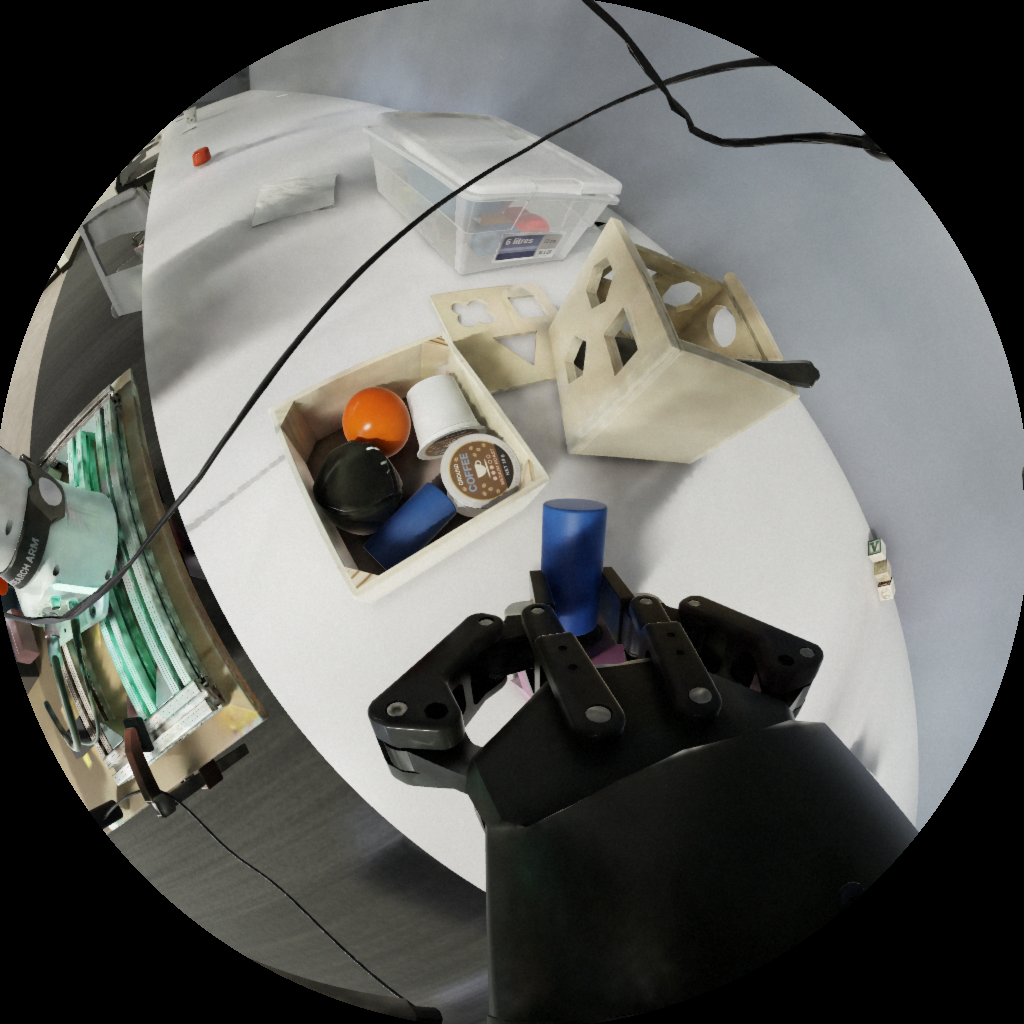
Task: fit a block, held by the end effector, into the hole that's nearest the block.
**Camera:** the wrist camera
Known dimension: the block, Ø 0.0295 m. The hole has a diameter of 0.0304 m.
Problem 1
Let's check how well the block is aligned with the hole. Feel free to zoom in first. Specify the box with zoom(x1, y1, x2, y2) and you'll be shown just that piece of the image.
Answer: zoom(370, 440, 640, 710)
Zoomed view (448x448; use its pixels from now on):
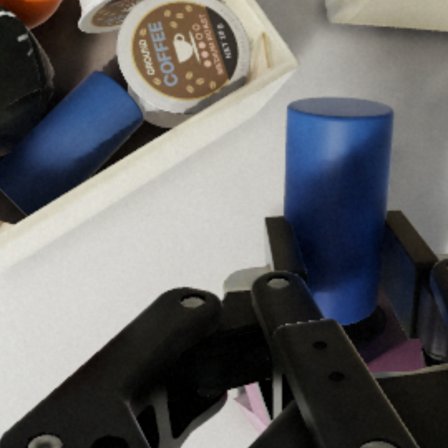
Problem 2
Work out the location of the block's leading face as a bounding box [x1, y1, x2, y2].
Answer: [280, 279, 376, 327]
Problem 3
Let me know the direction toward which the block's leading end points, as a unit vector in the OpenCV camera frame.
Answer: [-0.01, 0.98, 0.22]
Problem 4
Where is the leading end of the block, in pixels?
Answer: [328, 301]
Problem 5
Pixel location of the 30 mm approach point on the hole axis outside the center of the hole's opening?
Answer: [313, 241]
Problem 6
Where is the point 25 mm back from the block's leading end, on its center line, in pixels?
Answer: [334, 226]
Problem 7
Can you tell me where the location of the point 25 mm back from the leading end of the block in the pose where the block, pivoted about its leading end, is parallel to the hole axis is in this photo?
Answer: [311, 228]
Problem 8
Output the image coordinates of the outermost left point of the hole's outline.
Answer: [284, 338]
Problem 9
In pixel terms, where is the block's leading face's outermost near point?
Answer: [334, 327]
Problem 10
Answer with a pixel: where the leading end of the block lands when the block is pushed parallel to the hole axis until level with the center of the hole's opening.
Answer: [333, 323]
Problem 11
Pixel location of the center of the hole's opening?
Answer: [333, 327]
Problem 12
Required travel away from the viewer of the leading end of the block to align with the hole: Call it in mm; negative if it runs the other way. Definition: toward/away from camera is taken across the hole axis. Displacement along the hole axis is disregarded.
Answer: -1.9
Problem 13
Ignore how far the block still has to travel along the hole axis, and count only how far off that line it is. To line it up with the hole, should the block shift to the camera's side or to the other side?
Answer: the camera's side
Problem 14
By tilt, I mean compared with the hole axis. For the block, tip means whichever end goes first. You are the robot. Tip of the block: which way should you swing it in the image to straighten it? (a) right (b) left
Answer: a
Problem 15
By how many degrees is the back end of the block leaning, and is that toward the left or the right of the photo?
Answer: 15°, toward the right.
